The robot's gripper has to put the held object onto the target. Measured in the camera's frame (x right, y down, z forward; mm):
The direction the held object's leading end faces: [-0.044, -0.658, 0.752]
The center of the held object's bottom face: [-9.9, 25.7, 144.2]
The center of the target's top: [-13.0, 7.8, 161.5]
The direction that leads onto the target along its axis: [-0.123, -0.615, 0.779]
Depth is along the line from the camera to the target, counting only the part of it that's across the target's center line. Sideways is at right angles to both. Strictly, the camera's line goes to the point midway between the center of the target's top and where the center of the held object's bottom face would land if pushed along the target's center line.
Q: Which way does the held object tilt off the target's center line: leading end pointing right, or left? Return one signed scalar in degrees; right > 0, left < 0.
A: 4.6
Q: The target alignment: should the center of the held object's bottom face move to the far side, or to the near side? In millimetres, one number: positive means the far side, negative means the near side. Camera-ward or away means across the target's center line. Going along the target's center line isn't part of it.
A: -3.3
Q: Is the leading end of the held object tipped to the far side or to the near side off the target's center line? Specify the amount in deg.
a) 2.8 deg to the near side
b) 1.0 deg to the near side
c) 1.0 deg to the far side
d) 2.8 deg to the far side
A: a
